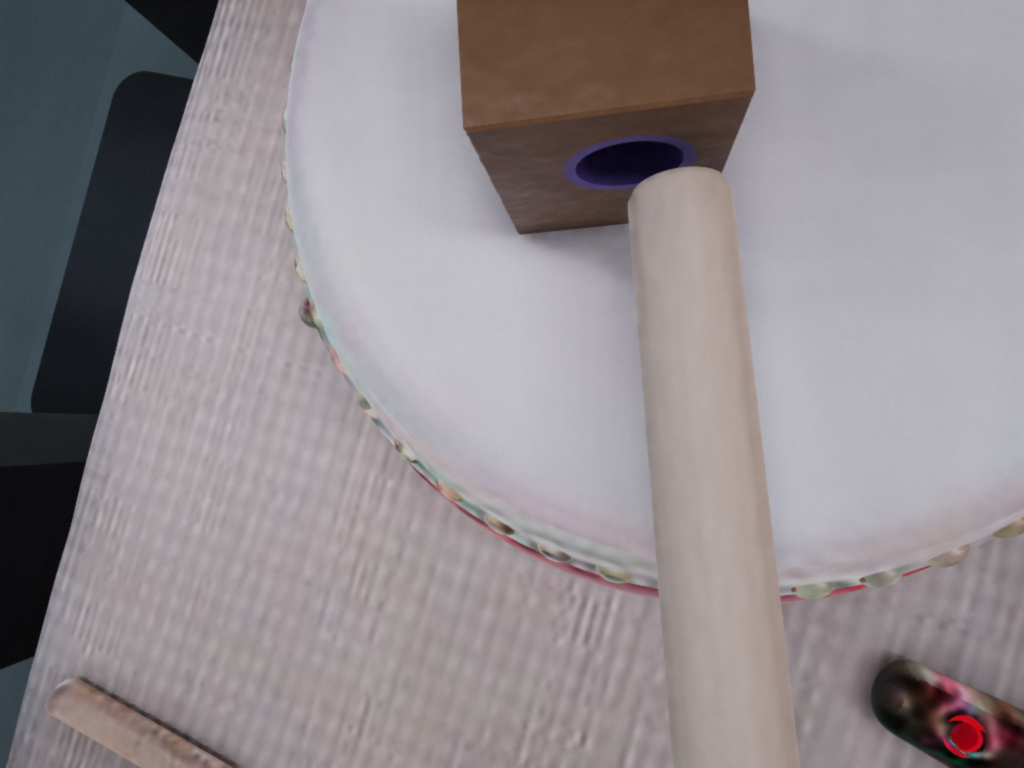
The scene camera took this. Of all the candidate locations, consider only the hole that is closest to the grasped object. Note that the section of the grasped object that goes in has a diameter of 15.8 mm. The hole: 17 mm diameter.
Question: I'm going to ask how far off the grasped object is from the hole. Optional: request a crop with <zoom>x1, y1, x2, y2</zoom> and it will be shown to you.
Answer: <zoom>440, 20, 930, 510</zoom>
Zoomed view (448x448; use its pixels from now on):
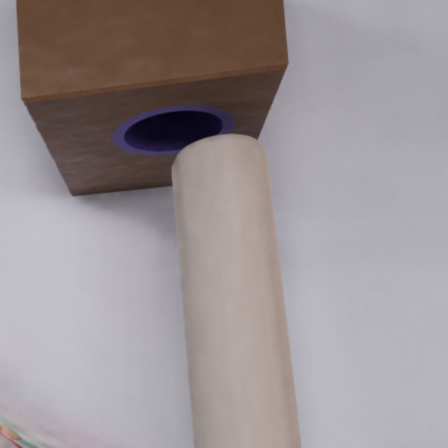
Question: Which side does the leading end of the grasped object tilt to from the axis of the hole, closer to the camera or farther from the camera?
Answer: Farther
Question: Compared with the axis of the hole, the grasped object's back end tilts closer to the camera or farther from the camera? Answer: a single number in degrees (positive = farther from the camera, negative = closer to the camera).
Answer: -7.5
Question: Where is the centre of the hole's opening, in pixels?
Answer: (172, 132)
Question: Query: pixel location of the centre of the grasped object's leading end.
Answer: (217, 153)
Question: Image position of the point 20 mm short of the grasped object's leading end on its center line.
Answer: (228, 265)
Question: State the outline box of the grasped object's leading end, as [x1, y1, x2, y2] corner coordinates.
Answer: [172, 129, 264, 174]
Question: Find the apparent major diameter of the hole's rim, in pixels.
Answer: 100
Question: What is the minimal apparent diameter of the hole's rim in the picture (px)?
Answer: 38
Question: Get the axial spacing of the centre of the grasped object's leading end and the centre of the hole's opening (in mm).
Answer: 5.1
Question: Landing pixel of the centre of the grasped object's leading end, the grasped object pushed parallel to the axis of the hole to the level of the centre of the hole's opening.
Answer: (215, 124)
